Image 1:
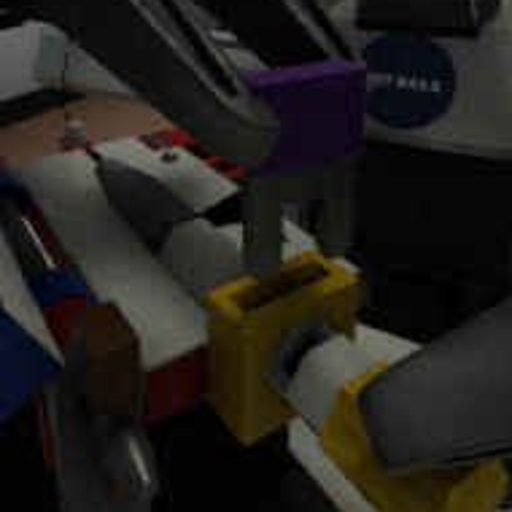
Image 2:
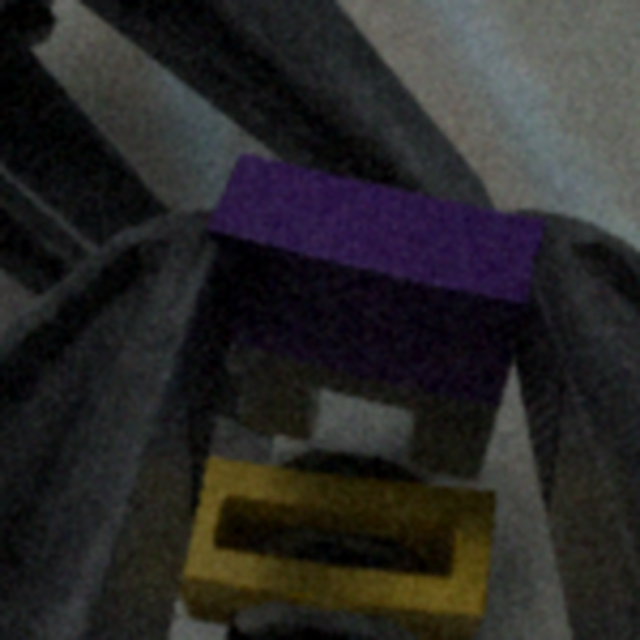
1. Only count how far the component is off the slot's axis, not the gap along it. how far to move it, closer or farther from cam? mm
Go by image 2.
closer, 6.9 mm
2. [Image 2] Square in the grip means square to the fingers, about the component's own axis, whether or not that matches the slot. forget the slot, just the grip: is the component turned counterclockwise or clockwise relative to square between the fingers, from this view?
clockwise
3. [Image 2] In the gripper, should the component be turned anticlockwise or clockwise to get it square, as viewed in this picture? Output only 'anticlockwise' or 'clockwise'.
anticlockwise
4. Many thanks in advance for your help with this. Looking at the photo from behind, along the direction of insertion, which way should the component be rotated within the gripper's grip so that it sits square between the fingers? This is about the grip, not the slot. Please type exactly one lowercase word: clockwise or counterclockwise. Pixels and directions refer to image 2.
counterclockwise
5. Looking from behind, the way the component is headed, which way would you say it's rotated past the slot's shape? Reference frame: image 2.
Clockwise.
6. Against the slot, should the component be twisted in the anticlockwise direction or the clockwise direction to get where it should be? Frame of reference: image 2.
anticlockwise
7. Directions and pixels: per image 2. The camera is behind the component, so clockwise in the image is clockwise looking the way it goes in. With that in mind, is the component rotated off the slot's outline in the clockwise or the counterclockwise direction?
It's rotated off in the clockwise direction.
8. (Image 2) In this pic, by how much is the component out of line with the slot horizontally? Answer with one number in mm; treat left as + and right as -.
-2.5 mm
